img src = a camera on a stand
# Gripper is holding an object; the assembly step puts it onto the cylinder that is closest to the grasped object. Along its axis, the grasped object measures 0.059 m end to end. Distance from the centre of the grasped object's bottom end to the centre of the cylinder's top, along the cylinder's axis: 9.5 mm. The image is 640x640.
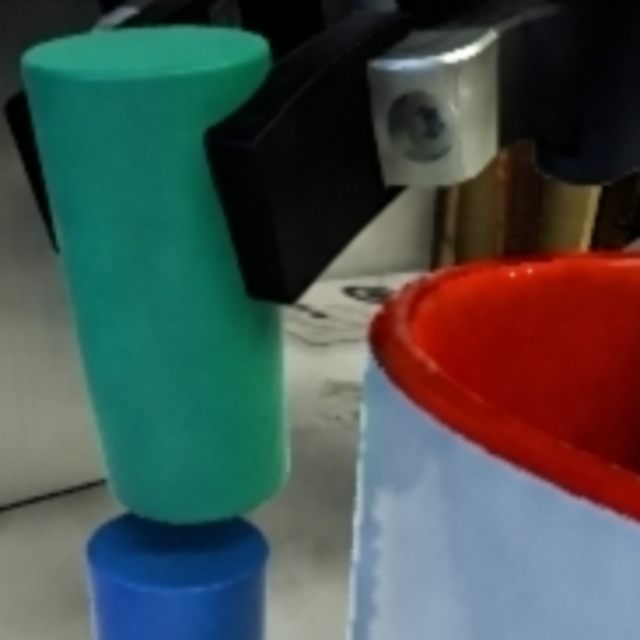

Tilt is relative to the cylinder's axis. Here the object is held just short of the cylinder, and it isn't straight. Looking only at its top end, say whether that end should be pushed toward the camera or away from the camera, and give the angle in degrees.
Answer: Away from the camera, 8°
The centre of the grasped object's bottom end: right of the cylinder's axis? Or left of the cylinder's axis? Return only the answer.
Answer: Right
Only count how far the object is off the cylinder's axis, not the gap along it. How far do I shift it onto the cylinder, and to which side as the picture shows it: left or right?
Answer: 3.4 mm to the left
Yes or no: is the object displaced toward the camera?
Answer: No
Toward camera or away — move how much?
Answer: 5.9 mm toward the camera.
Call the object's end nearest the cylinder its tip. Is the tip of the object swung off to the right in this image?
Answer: Yes.
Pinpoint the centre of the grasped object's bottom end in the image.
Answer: (199, 473)
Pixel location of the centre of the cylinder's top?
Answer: (179, 542)
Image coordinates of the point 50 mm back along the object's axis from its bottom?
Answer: (156, 128)
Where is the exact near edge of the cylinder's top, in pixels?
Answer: (178, 589)
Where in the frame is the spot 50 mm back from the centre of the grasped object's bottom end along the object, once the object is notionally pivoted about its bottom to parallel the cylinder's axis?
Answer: (197, 119)
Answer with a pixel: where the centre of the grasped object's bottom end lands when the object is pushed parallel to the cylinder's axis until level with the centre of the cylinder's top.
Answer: (199, 526)
